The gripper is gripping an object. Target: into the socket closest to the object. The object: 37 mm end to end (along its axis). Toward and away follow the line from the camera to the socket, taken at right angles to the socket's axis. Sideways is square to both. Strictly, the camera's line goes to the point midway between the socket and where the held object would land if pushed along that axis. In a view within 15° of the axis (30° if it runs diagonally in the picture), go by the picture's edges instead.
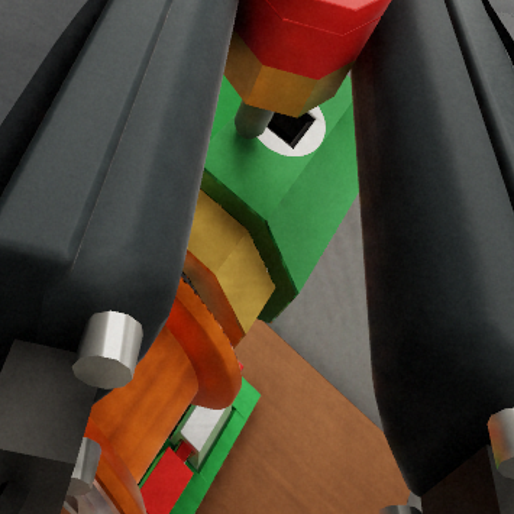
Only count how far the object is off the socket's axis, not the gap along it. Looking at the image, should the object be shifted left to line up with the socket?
No

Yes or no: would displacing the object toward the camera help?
No

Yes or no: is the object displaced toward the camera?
Yes
